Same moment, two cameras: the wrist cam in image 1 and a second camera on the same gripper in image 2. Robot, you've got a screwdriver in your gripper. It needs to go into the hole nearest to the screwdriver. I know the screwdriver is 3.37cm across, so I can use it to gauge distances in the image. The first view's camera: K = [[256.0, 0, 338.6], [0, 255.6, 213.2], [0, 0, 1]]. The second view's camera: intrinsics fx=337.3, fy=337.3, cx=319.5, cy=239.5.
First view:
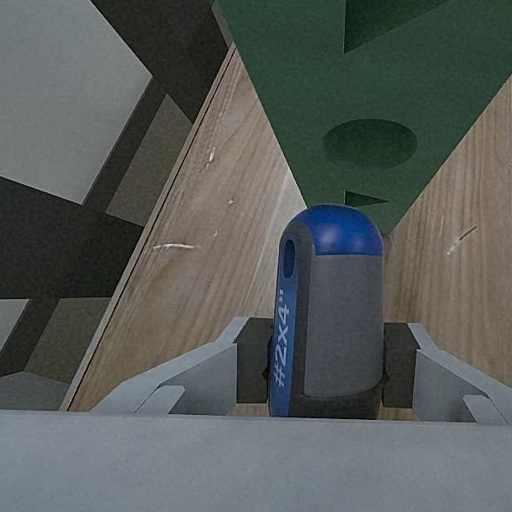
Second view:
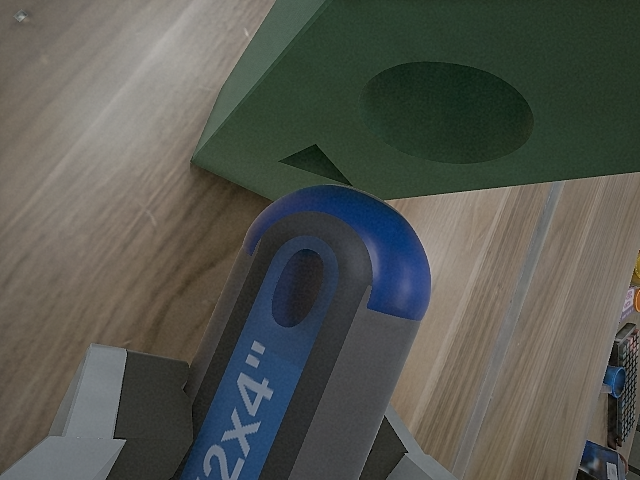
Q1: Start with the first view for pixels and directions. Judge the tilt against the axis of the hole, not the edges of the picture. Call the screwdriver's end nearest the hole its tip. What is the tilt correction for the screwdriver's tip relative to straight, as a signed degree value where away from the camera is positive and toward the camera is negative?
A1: +7°
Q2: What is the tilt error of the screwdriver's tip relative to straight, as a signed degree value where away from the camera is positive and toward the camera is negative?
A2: -7°
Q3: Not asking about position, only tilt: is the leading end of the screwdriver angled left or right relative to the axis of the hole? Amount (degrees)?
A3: 0°
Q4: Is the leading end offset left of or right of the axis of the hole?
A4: left
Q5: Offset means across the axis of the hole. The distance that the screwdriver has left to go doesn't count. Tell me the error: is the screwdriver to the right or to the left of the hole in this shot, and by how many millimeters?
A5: To the left, 11 millimeters
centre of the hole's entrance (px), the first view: (368, 149)
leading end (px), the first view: (333, 206)
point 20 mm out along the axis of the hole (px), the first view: (367, 201)
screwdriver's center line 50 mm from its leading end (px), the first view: (326, 367)
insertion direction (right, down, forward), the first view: [0.04, -0.95, 0.30]
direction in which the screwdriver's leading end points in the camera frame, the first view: [0.04, -0.98, 0.18]
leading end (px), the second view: (364, 198)
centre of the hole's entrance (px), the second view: (437, 123)
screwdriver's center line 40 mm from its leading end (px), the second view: (278, 405)
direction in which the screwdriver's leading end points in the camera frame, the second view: [0.39, -0.92, 0.04]
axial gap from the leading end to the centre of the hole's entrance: 22 mm
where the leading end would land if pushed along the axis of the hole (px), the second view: (400, 91)
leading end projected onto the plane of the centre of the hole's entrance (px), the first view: (336, 148)
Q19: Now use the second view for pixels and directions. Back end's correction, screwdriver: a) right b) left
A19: a
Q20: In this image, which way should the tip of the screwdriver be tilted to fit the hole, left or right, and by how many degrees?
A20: Left, 4 degrees
